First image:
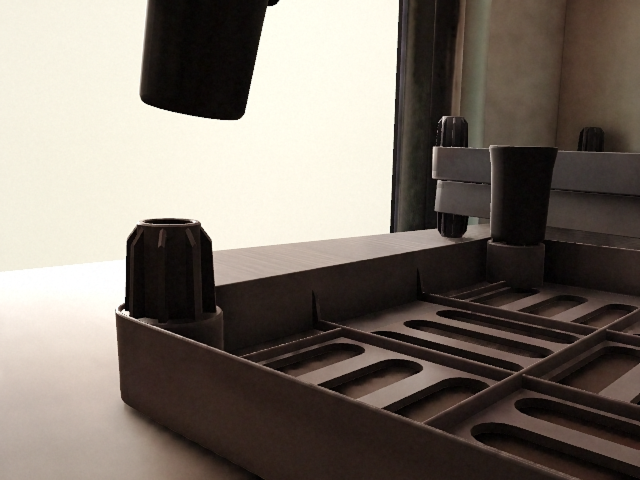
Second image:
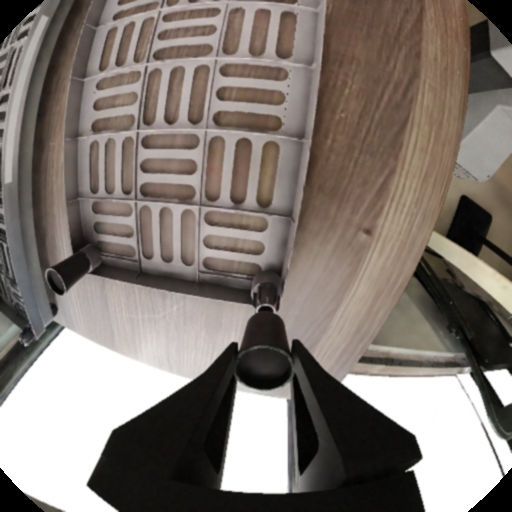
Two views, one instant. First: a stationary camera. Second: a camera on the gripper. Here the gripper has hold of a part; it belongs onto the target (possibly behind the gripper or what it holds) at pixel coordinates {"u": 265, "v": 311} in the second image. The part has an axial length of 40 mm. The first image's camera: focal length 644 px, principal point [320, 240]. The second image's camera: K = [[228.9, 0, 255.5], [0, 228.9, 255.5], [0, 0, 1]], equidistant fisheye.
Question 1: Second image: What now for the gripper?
Tilt the part's tail end 13° away from the viewer, pivoting on its leading end. Move the part 7.9 mm away from the viewer. Then slide it straight on.
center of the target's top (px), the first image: [169, 221]
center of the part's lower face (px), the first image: [191, 109]
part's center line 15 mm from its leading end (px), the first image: [202, 38]
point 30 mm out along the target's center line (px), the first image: [168, 87]
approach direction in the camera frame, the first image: [-0.02, 0.99, 0.15]
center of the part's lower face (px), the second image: [265, 327]
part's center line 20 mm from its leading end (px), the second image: [264, 345]
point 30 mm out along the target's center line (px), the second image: [264, 342]
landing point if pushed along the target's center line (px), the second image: [266, 302]
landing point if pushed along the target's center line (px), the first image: [192, 224]
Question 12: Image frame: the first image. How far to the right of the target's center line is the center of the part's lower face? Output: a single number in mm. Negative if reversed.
5.0
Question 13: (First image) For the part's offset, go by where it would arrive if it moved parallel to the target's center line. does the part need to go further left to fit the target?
yes
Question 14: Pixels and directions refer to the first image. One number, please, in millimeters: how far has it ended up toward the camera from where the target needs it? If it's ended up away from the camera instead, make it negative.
+6.1 mm
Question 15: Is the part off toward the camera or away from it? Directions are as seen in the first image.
toward
